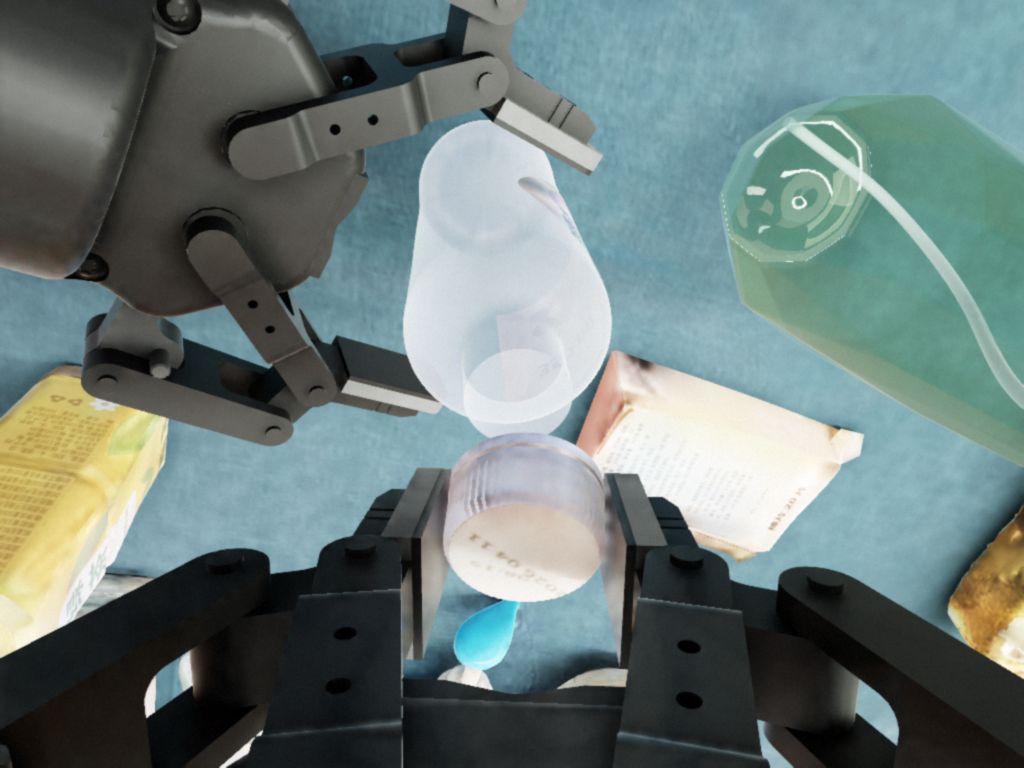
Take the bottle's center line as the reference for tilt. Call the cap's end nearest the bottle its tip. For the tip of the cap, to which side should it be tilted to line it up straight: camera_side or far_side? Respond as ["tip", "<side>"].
["tip", "far_side"]
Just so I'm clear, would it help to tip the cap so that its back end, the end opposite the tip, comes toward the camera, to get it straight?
Yes
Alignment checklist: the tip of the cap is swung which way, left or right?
right
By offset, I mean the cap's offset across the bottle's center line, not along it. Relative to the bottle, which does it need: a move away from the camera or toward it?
toward
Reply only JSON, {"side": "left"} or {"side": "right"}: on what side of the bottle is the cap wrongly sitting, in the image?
{"side": "left"}
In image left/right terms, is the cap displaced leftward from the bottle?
Yes
